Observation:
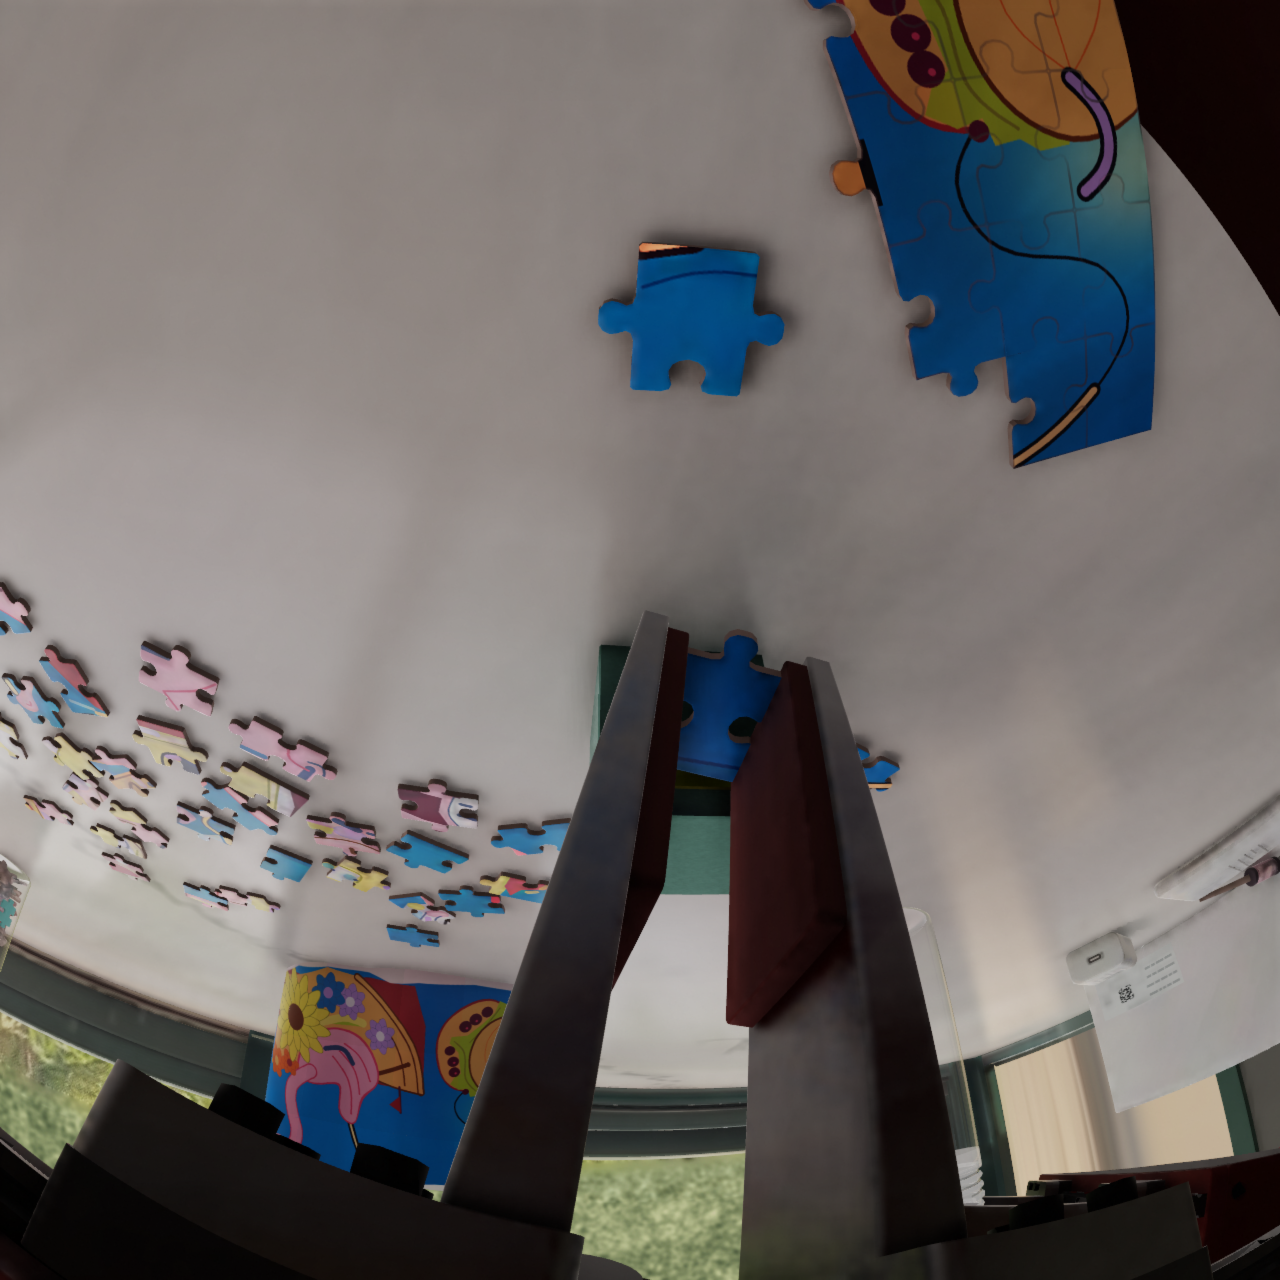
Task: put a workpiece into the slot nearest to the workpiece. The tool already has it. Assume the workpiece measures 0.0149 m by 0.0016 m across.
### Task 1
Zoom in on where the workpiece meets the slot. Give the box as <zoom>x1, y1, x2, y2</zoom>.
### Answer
<zoom>600, 600, 840, 840</zoom>
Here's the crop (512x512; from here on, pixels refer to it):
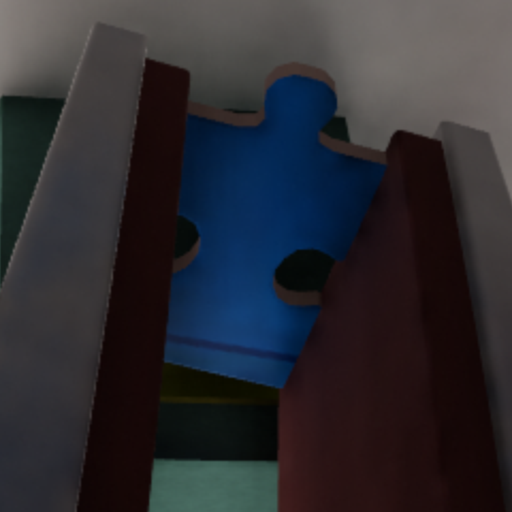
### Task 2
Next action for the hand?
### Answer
Tilt the workpiece's back end 4 degrees to the left and 12 degrees nearer to the camera, pivoting on its leading end. Turn it 9 degrees anticlockwise, as seen from its back end. Move the workpiece 1.9 mm further from the camera. Then push it straight in.
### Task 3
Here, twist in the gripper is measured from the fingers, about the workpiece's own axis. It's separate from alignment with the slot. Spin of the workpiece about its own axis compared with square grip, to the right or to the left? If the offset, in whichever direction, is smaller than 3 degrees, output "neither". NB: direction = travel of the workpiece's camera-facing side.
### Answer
neither
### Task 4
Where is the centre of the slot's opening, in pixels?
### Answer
(191, 371)
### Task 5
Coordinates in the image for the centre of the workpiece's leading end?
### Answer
(192, 361)
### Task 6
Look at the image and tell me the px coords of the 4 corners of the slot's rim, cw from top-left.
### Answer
(69, 340), (305, 349), (313, 399), (70, 392)
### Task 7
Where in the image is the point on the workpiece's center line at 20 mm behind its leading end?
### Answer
(285, 135)
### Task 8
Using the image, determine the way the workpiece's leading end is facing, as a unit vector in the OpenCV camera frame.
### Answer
[-0.24, 0.81, 0.53]
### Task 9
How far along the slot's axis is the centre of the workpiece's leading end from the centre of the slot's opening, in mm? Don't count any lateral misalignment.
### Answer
3.8 mm
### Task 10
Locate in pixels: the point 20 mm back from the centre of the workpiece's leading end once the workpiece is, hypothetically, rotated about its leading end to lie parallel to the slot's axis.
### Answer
(251, 170)
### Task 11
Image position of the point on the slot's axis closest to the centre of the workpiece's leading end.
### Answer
(200, 341)
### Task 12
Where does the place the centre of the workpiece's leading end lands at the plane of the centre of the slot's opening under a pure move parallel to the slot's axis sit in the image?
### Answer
(183, 390)
